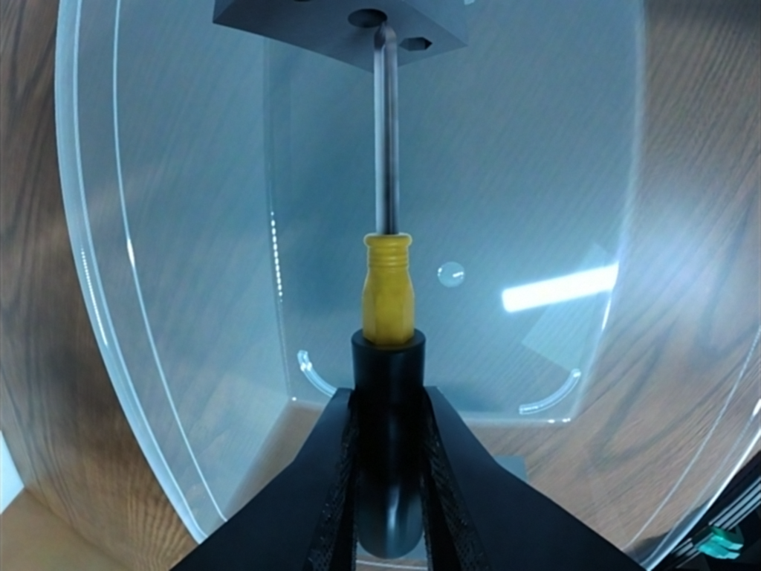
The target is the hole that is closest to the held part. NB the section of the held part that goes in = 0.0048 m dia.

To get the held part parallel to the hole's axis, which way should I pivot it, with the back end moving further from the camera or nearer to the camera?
Nearer

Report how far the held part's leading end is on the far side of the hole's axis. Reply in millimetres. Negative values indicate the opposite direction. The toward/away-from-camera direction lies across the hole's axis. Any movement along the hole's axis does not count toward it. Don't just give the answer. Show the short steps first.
Leading end at (384, 21), hole at (367, 18)
Gap along the axis ≈ 3.0 mm
Pushed straight in, it lands at (384, 10)
Its miss has a component of 7.2 px nearer to the camera
Scale that way ≈ 2.17 px/mm
Offset = 7.2 / 2.17 = 3.3 mm
=> -3.3

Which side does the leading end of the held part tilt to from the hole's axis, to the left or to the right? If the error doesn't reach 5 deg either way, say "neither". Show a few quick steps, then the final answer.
Leading end at (384, 21)
50 mm back along its center line: (388, 242)
If it were straight, that would be at (391, 244)
The difference has a component of 3.3 px to the left
At about 4.78 px/mm, that's 3.3 / 4.78 = 0.7 mm
Its back end leans asin(0.7 / 50) = 1° that way, so its leading end points to the right
=> neither

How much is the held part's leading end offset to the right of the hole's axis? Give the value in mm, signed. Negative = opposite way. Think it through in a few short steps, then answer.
Leading end at (384, 21), hole at (367, 18)
Gap along the axis ≈ 3.0 mm
Pushed straight in, it lands at (384, 10)
Its miss has a component of 17.2 px to the right
Scale that way ≈ 4.43 px/mm
Offset = 17.2 / 4.43 = 3.9 mm
=> 3.9
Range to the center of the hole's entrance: 9.5 cm
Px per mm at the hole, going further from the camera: 2.1
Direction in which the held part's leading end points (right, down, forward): [-0.01, -0.97, -0.23]
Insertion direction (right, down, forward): [-0.03, -0.99, -0.14]
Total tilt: 5 deg
